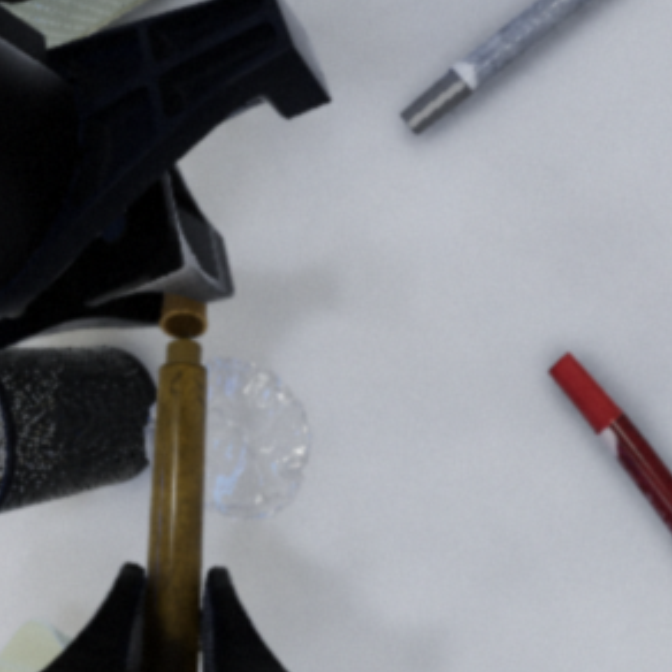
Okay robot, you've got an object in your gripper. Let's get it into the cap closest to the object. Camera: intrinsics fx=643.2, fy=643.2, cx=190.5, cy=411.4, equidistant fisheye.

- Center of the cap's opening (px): (183, 325)
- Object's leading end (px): (185, 331)
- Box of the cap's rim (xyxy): [164, 313, 203, 337]
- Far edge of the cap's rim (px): (183, 337)
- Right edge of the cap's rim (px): (203, 326)
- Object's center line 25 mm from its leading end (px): (181, 409)
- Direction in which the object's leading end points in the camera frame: [0.04, -0.92, 0.38]
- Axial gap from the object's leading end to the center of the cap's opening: 3 mm
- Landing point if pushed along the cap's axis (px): (185, 325)
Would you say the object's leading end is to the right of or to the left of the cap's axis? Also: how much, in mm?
0 mm
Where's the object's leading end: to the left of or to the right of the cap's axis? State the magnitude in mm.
0 mm
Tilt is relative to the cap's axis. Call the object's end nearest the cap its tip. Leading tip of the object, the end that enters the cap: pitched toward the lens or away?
Toward the lens
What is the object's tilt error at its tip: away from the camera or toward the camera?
The tip is off by 7° toward the camera.
